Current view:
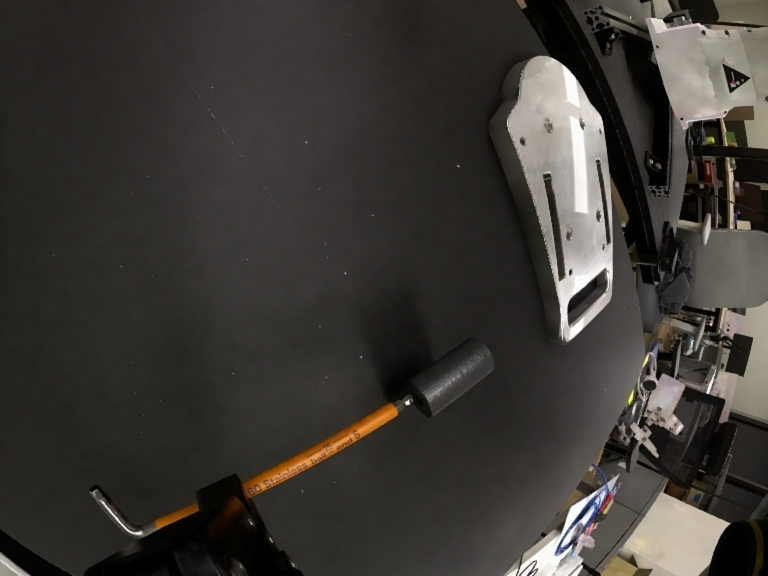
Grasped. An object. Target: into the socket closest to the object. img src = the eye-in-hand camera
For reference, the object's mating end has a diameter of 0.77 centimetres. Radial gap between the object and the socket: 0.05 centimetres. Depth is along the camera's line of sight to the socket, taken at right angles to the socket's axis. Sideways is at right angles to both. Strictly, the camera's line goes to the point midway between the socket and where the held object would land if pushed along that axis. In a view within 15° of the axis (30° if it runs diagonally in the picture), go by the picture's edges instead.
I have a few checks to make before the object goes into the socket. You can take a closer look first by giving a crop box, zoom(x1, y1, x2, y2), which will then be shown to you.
zoom(360, 350, 460, 450)
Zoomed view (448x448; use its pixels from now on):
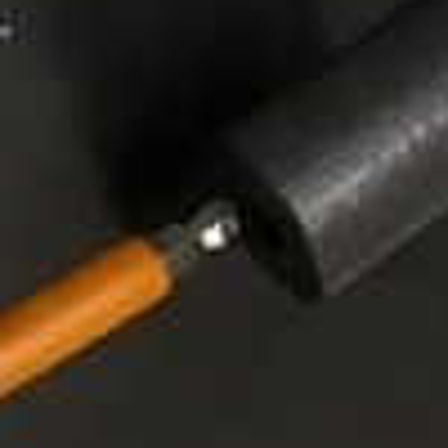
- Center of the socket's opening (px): (260, 222)
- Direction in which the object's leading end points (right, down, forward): [0.80, -0.34, 0.50]
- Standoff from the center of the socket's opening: 0.0027 m
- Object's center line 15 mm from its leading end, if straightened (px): (123, 284)
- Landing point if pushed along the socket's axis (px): (248, 201)

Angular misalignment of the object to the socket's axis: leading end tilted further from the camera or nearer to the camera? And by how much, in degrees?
10° further

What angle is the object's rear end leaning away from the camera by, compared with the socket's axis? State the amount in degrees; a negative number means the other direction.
-10
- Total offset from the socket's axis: 0.0031 m
